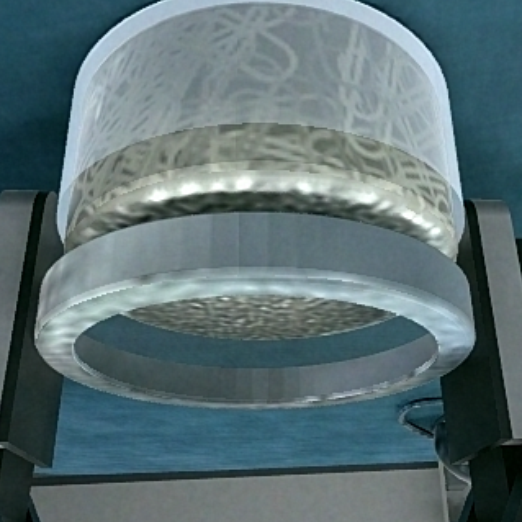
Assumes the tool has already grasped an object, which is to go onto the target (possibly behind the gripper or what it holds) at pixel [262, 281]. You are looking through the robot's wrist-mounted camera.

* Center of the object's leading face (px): [257, 312]
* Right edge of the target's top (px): [452, 281]
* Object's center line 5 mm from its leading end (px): [257, 343]
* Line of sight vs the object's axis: 69°
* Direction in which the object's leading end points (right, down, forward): [-0.02, -0.92, 0.39]
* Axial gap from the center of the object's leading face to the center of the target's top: 2.9 mm
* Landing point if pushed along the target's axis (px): [257, 295]
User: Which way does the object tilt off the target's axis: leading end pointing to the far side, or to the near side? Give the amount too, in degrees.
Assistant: 0°
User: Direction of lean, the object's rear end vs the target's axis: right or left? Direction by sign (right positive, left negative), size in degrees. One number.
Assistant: 0
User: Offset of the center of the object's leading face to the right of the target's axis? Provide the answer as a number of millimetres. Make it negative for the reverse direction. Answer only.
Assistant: -0.7
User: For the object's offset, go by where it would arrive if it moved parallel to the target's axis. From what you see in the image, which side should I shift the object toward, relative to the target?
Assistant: The right
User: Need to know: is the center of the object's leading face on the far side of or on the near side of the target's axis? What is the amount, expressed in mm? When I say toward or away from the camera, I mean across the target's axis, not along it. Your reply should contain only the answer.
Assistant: 5.1 mm to the far side
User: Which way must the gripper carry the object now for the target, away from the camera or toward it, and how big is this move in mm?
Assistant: Toward the camera, 5.1 mm.
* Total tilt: 0°
